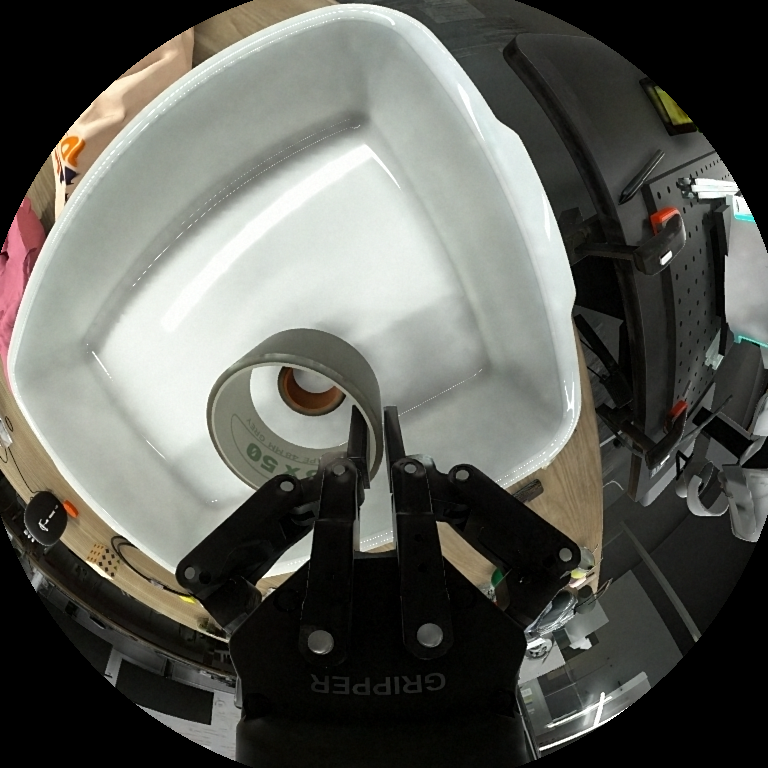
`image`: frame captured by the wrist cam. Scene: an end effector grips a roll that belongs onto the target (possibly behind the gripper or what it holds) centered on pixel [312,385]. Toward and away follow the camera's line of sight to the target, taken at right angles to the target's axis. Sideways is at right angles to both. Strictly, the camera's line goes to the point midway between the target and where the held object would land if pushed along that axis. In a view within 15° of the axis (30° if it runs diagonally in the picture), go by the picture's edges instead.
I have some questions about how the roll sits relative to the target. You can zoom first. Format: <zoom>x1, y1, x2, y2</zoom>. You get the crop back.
<zoom>200, 290, 430, 520</zoom>
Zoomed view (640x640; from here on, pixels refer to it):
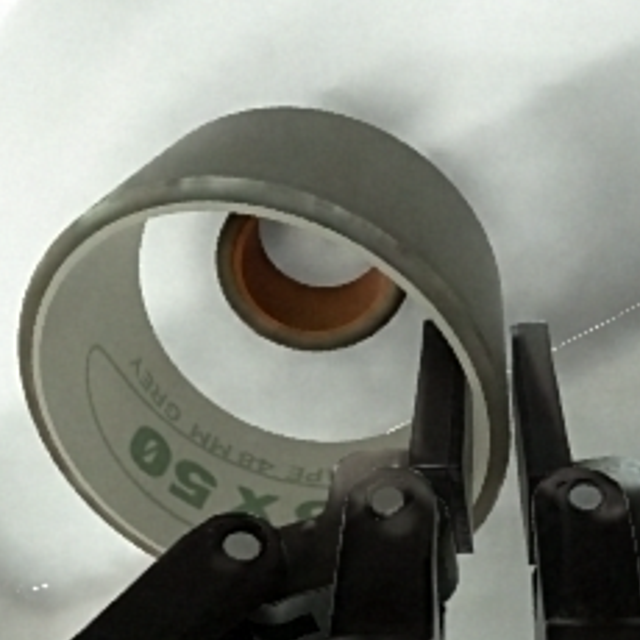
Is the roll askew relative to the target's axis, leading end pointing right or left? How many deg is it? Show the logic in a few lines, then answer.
Leading end at [303, 300]
30 mm back along its center line: [271, 372]
If it were straight, that would be at [283, 375]
The difference has a component of 12.4 px left
At about 5.38 px/mm, that's 12.4 / 5.38 = 2.3 mm
Its tail end leans asin(2.3 / 30) = 4° that way, so its leading end points right
Answer: 4° right
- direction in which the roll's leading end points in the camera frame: [-0.04, -0.40, 0.92]
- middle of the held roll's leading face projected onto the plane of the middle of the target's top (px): [311, 268]
